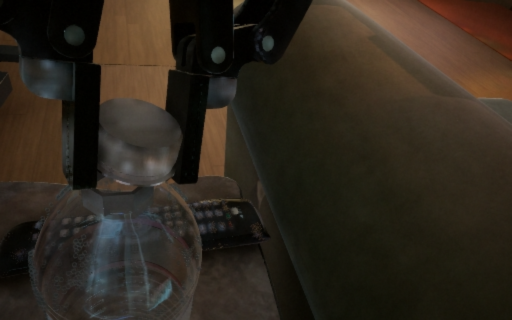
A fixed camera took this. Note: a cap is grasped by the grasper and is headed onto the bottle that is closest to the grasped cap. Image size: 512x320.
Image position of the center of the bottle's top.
(117, 171)
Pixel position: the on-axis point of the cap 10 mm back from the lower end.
(140, 132)
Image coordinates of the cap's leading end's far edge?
(130, 129)
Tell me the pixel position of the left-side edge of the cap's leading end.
(84, 148)
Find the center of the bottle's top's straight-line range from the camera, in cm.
14.4 cm
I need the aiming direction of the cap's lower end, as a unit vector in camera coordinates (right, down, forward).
[-0.40, 0.75, 0.53]
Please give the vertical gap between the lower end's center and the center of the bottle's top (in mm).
5.8 mm
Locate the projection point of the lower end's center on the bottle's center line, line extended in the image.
(116, 158)
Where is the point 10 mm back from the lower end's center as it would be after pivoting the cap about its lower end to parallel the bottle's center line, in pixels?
(131, 131)
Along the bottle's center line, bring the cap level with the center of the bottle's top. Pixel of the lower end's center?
(133, 168)
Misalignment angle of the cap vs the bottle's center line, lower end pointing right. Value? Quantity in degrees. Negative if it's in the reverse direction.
-15
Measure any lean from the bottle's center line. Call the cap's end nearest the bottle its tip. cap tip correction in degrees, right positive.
15
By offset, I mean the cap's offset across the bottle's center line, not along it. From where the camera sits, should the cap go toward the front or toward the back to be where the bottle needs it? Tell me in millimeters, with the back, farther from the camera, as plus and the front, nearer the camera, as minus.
-0.9 mm
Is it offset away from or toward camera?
Away
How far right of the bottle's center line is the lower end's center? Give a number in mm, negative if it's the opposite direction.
5.2
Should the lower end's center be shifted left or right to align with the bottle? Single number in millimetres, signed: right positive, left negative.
-5.2
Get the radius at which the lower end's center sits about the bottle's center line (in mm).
5.3 mm
